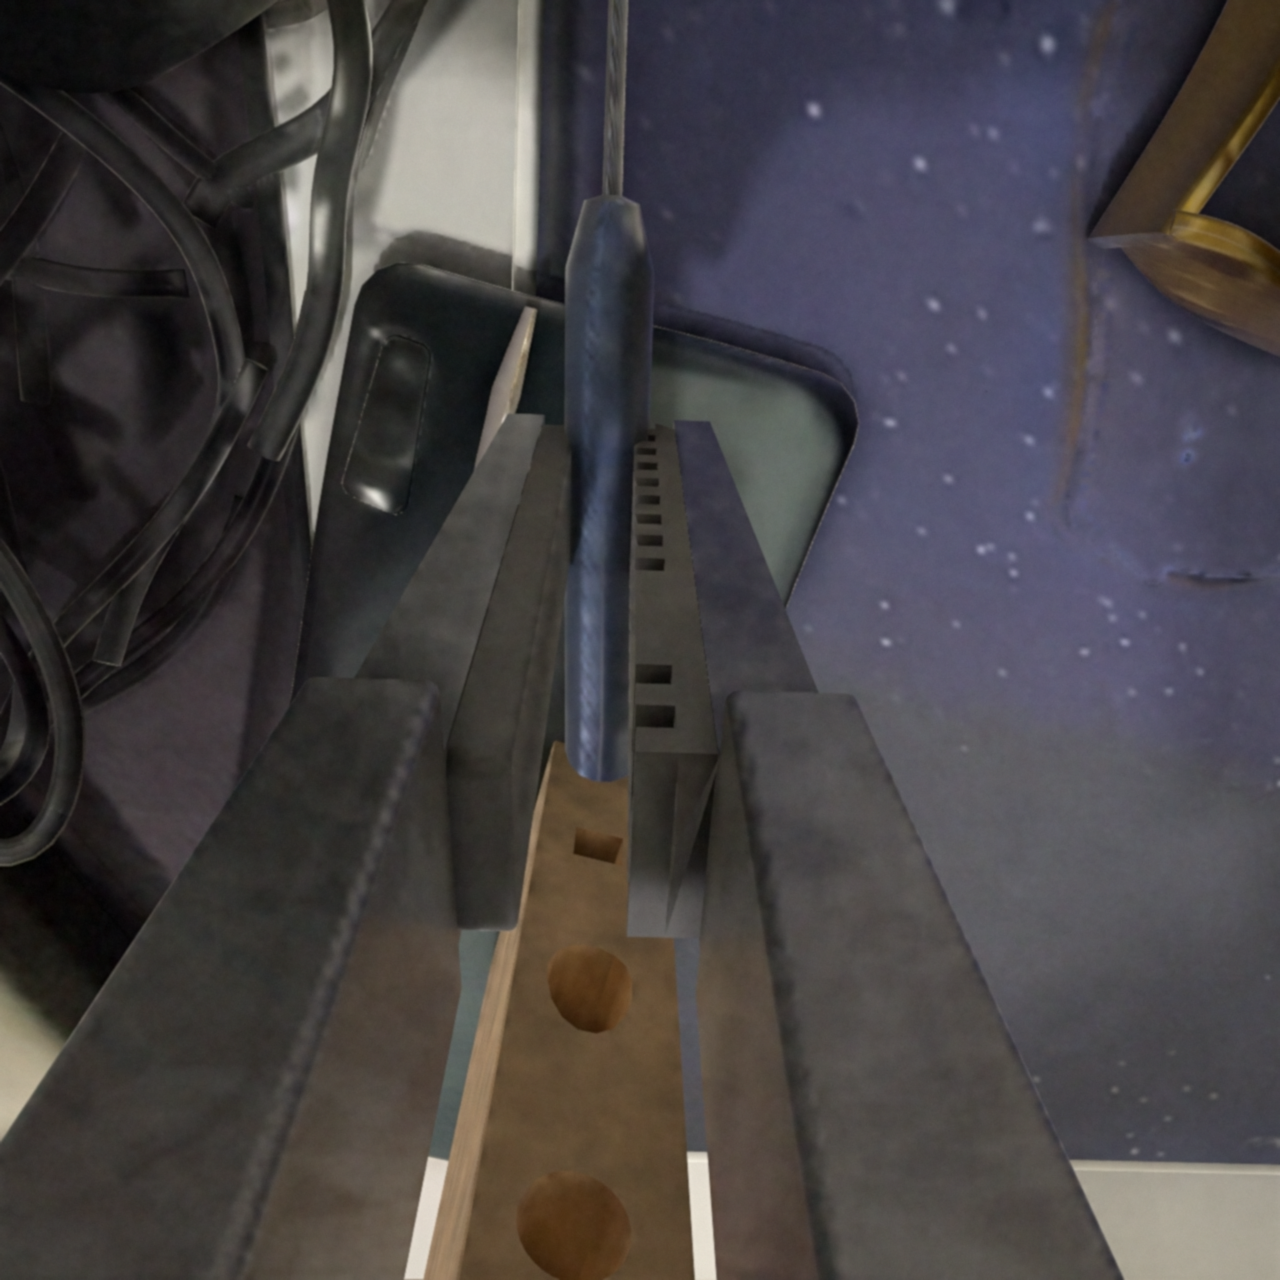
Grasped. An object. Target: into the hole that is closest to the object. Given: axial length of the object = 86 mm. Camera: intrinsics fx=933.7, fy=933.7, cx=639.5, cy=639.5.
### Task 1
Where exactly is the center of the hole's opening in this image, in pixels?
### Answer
[589, 986]

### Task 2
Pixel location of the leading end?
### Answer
[604, 757]

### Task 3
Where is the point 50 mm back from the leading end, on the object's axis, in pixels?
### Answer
[612, 256]

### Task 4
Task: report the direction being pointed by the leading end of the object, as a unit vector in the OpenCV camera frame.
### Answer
[-0.03, 0.93, 0.37]

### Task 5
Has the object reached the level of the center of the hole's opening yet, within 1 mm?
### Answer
No

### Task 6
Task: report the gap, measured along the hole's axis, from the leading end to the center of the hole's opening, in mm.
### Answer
25.2 mm

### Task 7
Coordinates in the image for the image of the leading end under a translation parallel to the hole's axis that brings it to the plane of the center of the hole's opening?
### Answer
[546, 944]

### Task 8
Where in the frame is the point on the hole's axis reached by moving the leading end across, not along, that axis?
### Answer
[653, 794]

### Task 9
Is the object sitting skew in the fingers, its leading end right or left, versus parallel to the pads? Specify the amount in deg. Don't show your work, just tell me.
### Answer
Right, 1°

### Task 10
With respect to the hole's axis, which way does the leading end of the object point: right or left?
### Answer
Right

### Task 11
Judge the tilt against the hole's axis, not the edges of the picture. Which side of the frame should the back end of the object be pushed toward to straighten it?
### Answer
Right

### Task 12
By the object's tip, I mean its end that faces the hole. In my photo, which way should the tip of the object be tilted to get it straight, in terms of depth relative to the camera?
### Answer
Toward the camera

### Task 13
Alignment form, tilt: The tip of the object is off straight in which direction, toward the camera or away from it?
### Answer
The tip is off straight by 4° away from the camera.

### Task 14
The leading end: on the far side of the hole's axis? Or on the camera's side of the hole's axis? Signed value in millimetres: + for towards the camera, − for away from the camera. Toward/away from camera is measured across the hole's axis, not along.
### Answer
-4.6

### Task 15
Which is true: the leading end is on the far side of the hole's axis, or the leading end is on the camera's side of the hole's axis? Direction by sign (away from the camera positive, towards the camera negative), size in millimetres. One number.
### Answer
+4.6
